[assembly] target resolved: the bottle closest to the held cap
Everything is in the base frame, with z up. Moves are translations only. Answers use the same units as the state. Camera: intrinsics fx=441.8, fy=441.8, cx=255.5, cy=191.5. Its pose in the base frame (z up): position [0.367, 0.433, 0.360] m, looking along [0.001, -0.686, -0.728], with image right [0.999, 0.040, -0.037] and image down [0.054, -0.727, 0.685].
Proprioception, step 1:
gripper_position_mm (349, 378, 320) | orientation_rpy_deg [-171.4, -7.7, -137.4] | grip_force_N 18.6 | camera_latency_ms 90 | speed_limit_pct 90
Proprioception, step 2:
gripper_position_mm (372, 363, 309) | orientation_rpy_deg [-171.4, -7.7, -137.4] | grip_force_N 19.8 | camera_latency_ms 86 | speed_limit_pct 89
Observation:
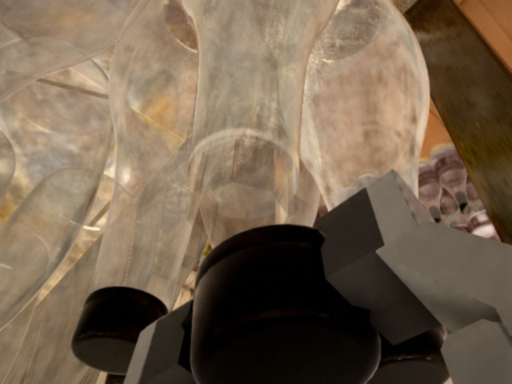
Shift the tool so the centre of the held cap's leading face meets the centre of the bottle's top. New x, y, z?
(364, 358, 288)

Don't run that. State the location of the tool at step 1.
(349, 378, 320)
